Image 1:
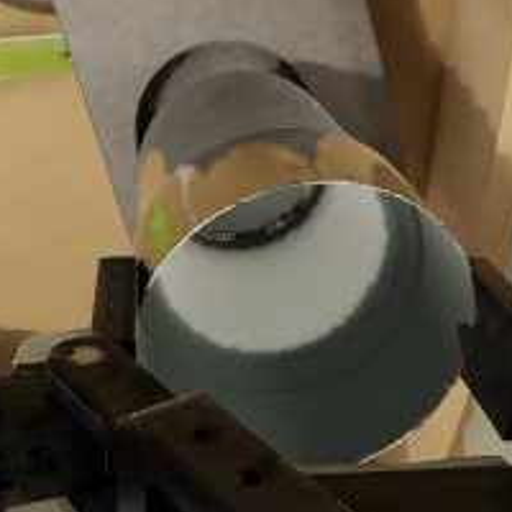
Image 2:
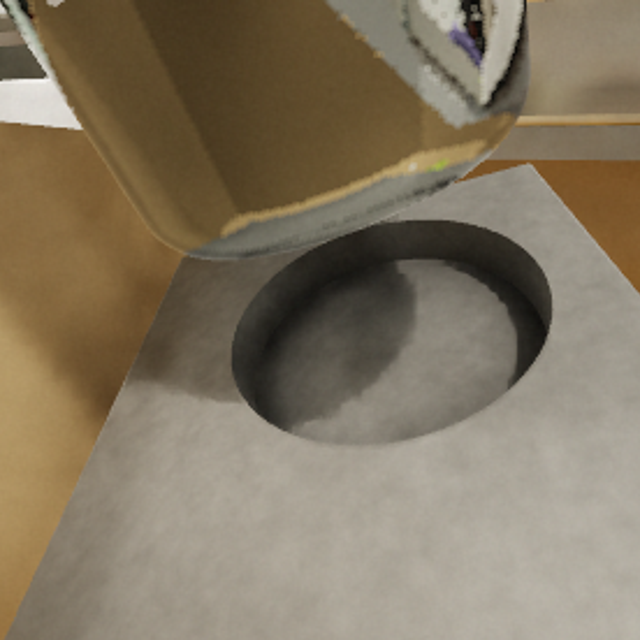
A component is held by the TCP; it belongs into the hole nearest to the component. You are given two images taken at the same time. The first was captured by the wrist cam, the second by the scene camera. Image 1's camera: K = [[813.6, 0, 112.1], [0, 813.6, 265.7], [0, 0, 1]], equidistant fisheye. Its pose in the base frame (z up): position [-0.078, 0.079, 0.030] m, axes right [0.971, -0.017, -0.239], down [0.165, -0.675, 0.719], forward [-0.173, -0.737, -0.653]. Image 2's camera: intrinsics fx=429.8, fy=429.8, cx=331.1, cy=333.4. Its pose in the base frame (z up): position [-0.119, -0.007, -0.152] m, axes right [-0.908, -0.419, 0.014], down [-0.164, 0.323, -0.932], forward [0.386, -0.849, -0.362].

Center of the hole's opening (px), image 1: (227, 133)
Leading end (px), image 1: (236, 160)
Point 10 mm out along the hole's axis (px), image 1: (228, 139)
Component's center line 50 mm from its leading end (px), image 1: (266, 235)
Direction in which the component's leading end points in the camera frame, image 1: [-0.01, -0.47, 0.88]
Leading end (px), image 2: (338, 186)
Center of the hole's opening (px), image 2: (376, 306)
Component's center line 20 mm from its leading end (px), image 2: (290, 48)
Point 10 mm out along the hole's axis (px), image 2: (364, 264)
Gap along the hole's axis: 23.4 mm
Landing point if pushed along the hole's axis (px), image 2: (370, 295)
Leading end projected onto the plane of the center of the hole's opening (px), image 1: (233, 143)
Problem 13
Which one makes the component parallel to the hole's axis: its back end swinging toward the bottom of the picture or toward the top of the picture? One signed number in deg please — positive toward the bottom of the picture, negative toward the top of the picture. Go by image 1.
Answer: -8
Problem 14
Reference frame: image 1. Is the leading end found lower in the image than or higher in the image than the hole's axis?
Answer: Lower
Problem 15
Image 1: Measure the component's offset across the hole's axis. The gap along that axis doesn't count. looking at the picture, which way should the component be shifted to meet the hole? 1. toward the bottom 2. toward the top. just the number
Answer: 2
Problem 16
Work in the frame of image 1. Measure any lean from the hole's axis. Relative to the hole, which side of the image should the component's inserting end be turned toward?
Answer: Right
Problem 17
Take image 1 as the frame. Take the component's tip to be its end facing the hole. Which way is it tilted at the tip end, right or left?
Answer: left
